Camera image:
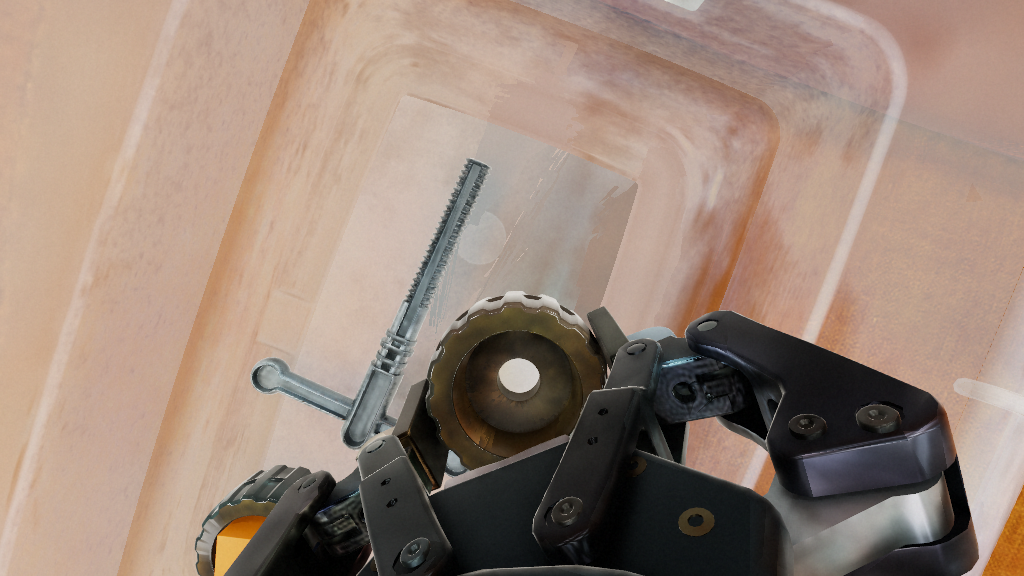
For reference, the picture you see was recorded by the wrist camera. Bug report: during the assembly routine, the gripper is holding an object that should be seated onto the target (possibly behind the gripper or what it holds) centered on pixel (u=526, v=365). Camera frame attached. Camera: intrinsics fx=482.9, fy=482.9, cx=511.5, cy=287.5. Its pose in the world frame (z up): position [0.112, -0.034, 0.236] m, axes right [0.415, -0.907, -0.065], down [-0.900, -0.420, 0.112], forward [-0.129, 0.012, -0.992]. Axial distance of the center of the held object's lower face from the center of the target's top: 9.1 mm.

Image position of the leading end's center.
(519, 372)
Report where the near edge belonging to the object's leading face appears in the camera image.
(531, 291)
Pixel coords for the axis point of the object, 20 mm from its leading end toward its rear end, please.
(518, 385)
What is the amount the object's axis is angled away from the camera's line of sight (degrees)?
13.1
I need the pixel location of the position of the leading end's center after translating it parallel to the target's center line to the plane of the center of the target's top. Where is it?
(520, 365)
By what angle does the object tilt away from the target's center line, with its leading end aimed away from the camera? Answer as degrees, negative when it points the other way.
3.5
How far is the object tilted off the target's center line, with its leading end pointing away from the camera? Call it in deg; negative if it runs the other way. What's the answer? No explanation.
3.5
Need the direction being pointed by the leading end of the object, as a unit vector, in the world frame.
[-0.06, 0.00, -1.00]
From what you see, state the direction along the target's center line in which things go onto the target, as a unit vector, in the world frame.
[0.00, 0.00, -1.00]
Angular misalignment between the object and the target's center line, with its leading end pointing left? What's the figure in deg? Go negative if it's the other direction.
1.2
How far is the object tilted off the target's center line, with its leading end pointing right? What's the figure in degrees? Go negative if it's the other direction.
-1.2
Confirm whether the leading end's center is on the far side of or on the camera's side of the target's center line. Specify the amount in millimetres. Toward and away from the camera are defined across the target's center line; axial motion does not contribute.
0.5 mm to the far side
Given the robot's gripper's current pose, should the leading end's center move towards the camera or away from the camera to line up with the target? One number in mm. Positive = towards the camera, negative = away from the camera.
0.5
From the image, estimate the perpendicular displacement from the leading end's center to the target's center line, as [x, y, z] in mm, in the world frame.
[1.1, -2.2, 0.0]
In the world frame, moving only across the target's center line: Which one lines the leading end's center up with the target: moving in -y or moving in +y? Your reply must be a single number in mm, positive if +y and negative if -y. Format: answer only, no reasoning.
-2.2
